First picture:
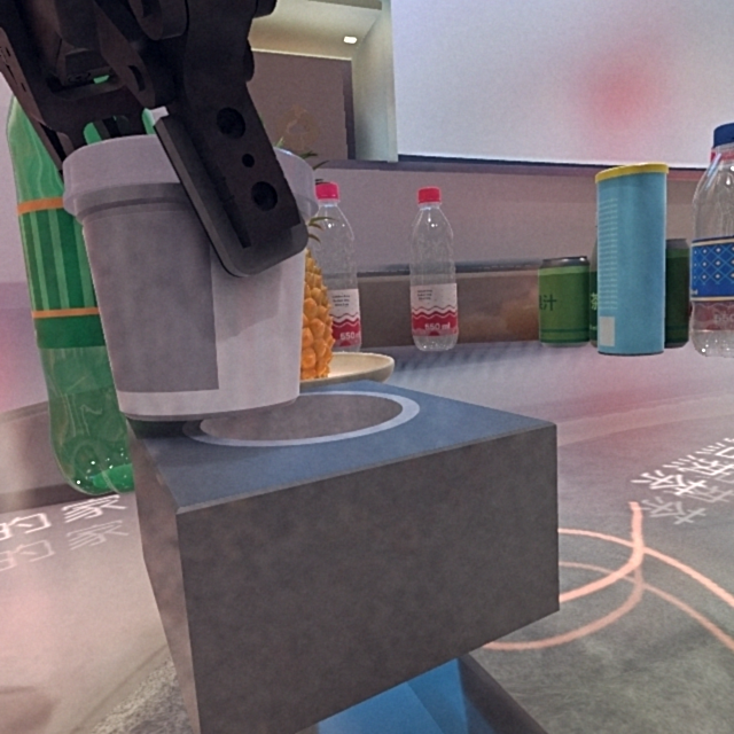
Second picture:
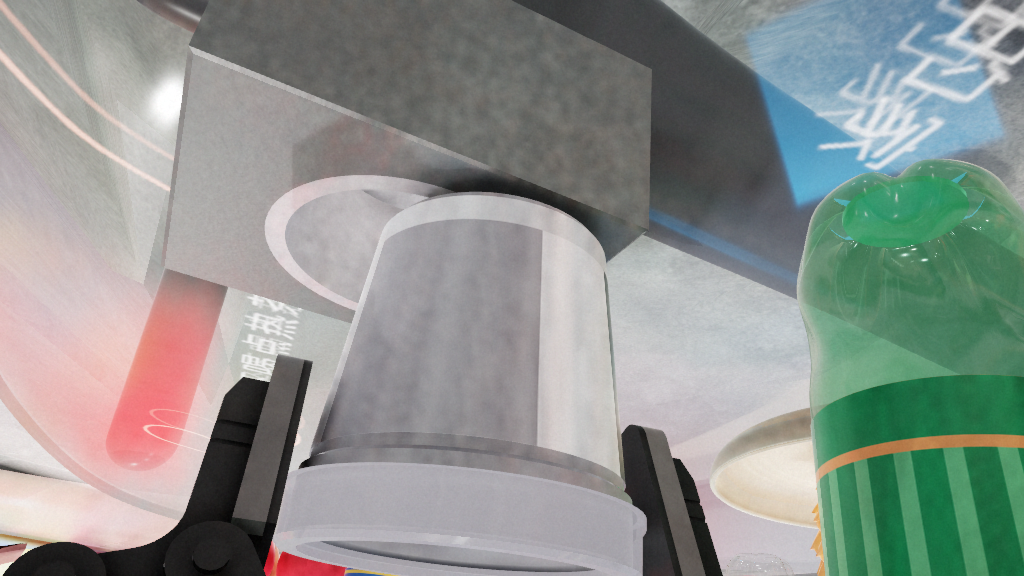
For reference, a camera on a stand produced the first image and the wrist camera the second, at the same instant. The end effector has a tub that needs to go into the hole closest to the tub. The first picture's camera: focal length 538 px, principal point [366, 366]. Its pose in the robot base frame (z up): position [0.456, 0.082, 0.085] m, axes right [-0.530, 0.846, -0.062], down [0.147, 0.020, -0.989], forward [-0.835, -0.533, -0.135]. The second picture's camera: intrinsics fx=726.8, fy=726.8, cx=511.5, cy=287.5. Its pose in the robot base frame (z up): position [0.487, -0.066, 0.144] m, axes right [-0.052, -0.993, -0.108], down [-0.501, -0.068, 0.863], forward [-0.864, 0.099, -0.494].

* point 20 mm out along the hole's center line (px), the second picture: [389, 333]
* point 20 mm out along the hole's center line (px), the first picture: [298, 347]
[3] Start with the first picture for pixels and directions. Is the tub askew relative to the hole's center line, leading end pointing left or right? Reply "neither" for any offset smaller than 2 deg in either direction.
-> neither
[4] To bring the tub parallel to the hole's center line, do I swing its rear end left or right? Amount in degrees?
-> 1 deg left
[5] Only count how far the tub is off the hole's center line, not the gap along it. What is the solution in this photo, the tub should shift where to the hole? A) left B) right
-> B
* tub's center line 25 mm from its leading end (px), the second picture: [481, 352]
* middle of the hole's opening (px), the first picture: [303, 413]
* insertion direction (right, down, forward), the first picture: [0.06, 0.99, 0.13]
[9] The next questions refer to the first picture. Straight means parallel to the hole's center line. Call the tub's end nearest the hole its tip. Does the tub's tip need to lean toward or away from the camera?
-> It needs to lean away from the camera.
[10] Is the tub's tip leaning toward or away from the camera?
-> It's leaning toward the camera.
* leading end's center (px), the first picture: [213, 405]
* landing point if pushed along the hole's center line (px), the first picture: [214, 417]
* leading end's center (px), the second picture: [493, 252]
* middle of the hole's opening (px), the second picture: [404, 262]
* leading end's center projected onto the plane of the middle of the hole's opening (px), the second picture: [495, 239]
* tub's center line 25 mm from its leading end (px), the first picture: [207, 323]
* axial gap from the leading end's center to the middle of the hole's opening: 3.6 mm
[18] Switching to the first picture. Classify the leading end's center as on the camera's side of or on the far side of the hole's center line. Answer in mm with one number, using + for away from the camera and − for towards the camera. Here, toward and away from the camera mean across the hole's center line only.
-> 7.5
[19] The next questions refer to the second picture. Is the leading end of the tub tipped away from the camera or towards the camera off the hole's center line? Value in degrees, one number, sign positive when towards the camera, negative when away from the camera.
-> 3
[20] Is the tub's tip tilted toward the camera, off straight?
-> Yes.
